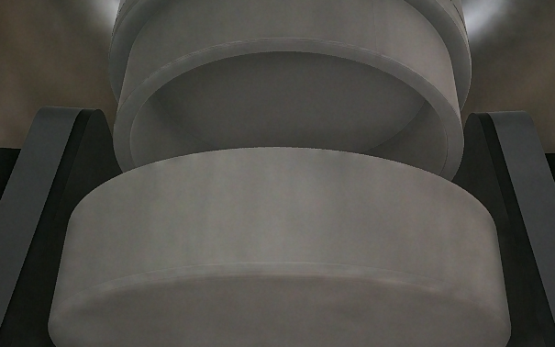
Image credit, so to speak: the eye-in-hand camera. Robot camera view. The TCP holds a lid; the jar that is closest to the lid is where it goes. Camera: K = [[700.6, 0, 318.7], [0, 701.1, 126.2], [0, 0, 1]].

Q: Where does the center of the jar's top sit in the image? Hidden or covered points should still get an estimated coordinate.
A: (289, 161)
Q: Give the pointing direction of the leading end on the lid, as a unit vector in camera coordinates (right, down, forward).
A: [-0.01, -0.85, 0.53]
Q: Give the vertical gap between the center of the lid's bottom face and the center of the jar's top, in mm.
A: 9.2 mm
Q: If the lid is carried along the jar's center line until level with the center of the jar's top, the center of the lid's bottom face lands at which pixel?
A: (286, 188)
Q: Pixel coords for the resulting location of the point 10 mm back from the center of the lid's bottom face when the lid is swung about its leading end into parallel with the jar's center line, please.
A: (282, 330)
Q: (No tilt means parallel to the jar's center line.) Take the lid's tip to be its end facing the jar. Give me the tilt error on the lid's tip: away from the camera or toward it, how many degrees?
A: Toward the camera, 6°
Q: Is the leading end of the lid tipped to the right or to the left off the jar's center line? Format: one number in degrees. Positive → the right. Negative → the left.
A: 0
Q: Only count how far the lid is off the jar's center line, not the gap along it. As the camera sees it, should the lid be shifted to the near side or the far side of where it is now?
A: the near side
